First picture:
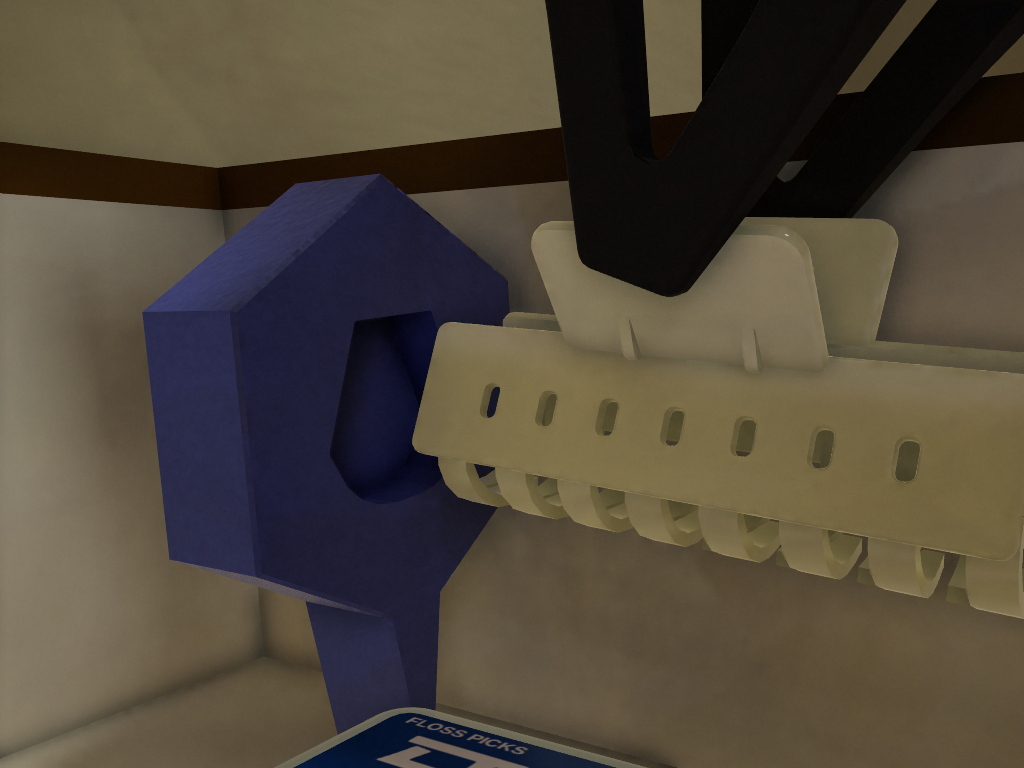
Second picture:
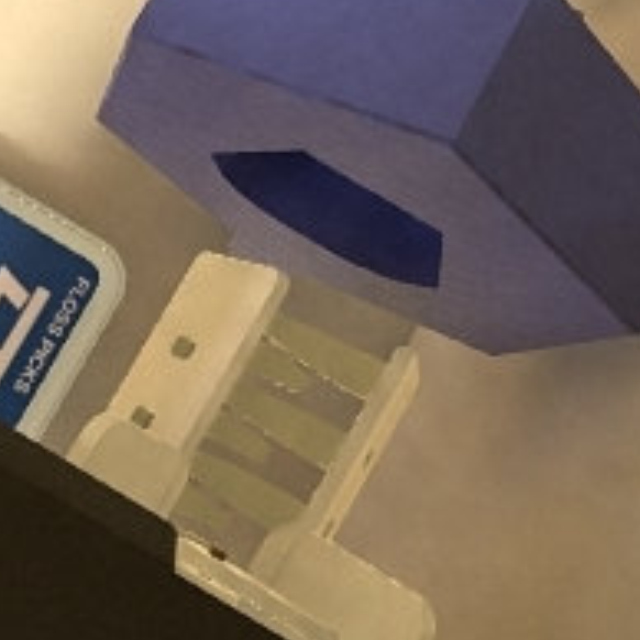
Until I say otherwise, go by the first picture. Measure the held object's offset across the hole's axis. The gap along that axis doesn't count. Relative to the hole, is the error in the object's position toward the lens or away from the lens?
Away from the lens
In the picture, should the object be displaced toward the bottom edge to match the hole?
Yes
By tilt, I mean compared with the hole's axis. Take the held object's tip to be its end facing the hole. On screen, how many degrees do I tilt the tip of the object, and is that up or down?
4°, down
